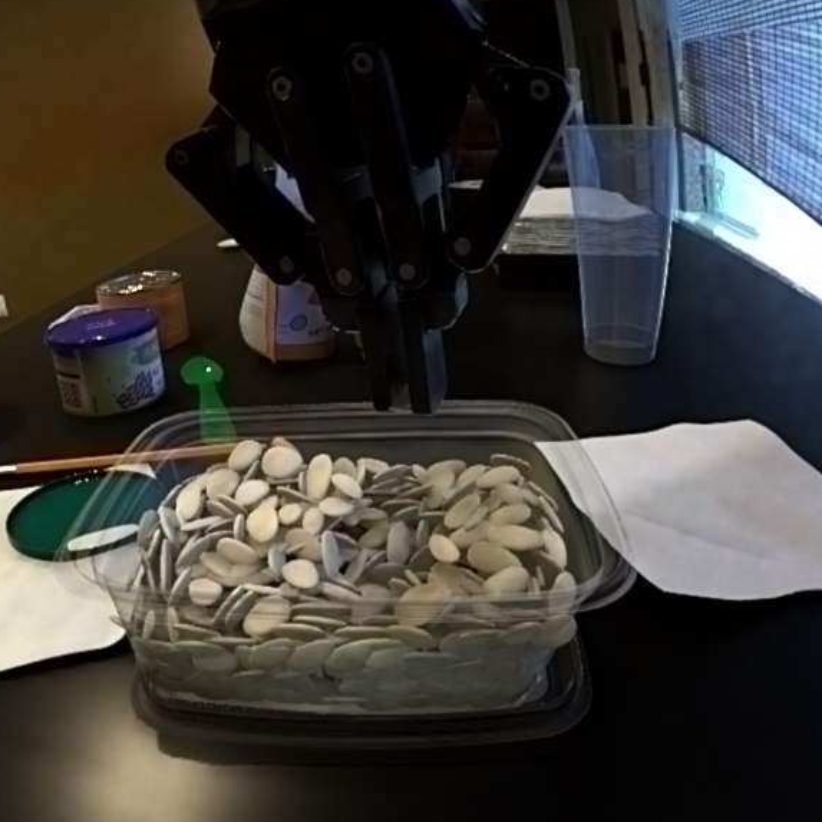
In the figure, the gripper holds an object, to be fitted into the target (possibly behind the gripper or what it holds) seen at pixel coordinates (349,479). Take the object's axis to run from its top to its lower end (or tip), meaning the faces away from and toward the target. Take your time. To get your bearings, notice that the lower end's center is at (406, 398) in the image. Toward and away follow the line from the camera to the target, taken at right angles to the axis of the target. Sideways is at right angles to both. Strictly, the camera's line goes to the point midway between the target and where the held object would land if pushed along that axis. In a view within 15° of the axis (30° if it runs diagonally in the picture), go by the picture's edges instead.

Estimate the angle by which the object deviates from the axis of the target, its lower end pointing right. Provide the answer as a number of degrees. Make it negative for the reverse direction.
+11
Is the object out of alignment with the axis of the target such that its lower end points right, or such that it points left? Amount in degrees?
11° right
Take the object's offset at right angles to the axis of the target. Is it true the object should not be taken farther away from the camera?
No
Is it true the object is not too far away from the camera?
Yes
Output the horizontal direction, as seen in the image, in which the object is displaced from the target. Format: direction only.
right
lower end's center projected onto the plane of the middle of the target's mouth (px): (406, 486)
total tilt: 11°
